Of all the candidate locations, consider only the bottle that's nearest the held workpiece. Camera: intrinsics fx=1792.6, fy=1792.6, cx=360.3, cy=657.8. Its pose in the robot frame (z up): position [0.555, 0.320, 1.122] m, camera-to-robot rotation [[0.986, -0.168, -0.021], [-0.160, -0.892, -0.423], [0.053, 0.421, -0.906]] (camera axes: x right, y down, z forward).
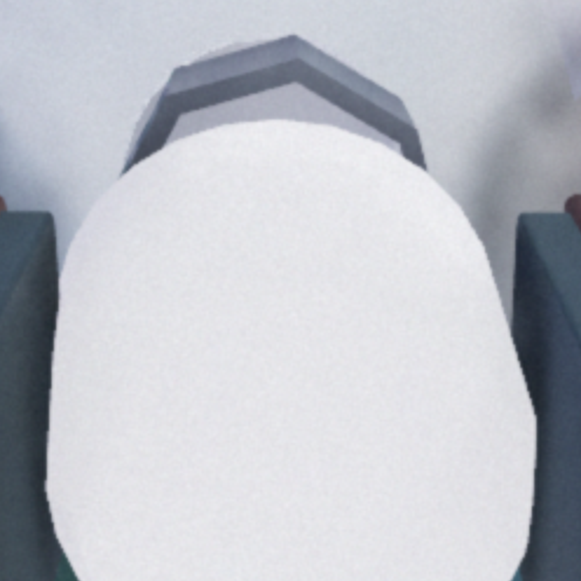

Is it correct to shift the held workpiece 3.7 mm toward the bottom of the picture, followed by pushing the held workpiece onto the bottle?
No. That move goes the wrong way. Tilt the held workpiece's back end 13° toward the top of the picture, pivoting on its leading end. Move the held workpiece 3.7 mm toward the top of the picture. Then guide it straight on.

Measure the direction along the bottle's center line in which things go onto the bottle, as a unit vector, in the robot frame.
[0.00, 0.00, -1.00]

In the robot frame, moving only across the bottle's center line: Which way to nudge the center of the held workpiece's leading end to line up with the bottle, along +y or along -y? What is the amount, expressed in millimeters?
3.6 mm +y

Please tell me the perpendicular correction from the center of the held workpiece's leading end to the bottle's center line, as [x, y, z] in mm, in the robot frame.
[0.6, 3.6, 0.0]

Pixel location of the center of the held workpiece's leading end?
[278, 335]

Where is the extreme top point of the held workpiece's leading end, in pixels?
[274, 119]

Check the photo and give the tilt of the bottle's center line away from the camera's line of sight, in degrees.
12

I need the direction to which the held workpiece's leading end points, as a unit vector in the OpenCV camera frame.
[-0.04, -0.62, 0.79]

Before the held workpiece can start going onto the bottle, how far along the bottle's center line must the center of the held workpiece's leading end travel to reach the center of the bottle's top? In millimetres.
Hard to tell from nearly end-on: about 0 to 13 mm. A side view would help.

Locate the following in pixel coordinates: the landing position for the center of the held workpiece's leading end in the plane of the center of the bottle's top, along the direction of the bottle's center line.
[277, 294]

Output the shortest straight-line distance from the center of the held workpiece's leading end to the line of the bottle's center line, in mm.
3.7
